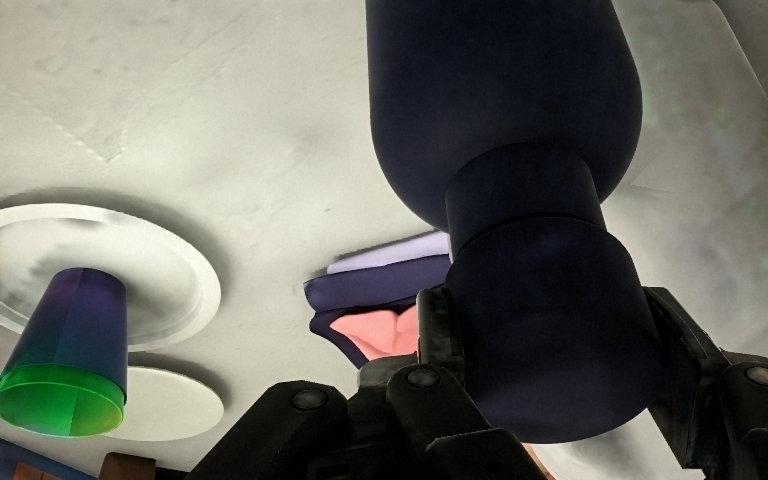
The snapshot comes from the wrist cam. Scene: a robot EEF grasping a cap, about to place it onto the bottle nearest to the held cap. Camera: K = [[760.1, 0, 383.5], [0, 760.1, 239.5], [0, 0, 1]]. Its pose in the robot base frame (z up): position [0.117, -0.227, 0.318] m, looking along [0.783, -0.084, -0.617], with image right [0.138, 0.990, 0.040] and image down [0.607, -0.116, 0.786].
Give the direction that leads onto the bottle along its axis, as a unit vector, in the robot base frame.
[0.00, 0.00, -1.00]

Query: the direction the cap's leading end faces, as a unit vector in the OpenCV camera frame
[0.00, -0.67, 0.74]

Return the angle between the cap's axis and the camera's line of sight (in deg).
47

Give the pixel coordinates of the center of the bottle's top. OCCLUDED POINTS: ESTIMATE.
[531, 262]

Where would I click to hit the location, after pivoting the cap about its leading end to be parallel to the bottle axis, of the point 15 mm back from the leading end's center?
[548, 345]

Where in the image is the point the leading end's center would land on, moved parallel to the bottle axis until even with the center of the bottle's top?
[531, 256]

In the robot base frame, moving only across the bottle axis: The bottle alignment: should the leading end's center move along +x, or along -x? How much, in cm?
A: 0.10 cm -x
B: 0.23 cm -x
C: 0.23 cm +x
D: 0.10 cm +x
C

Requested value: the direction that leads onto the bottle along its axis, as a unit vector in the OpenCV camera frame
[-0.04, -0.79, 0.62]

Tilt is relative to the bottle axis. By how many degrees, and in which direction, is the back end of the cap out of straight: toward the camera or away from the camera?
10°, toward the camera

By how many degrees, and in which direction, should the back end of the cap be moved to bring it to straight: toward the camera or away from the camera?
10°, away from the camera

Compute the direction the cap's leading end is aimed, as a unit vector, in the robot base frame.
[0.18, 0.02, -0.98]

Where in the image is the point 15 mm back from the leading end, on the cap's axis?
[547, 338]

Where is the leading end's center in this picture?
[537, 286]

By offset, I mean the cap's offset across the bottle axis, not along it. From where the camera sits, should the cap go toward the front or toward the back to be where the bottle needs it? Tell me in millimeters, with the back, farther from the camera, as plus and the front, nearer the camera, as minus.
+2.3 mm

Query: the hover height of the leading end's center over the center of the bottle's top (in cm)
0.84

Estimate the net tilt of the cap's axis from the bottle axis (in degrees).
10
